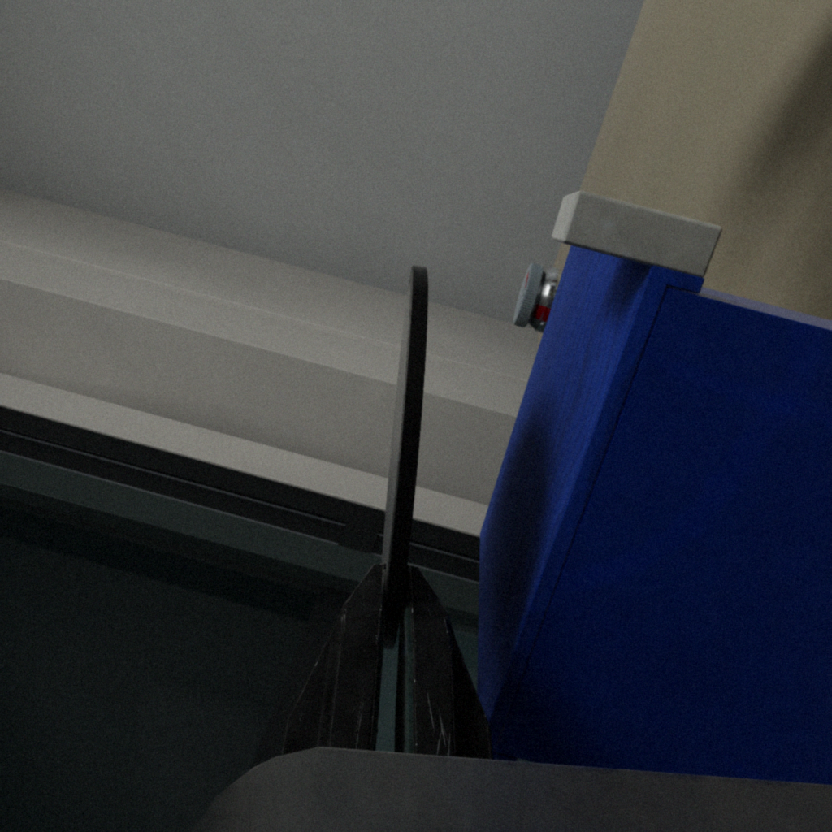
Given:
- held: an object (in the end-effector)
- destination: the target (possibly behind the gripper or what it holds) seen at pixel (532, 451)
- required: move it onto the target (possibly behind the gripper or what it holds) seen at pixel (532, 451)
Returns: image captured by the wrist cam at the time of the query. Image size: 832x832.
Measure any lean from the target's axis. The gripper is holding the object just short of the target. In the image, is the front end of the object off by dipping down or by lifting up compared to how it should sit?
up
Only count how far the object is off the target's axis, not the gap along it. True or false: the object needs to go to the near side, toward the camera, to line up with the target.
False
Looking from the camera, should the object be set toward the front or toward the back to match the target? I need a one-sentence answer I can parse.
It should be set toward the back.
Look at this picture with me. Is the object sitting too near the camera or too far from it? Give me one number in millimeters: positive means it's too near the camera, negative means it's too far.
+20 mm
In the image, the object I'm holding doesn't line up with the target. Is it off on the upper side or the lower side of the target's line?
lower
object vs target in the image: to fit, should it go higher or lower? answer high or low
high
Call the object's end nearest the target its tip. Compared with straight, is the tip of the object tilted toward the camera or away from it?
The tip is tilted 4° away from the camera.
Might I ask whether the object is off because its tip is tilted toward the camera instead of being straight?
No
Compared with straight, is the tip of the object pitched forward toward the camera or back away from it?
The tip is pitched back away from the camera.
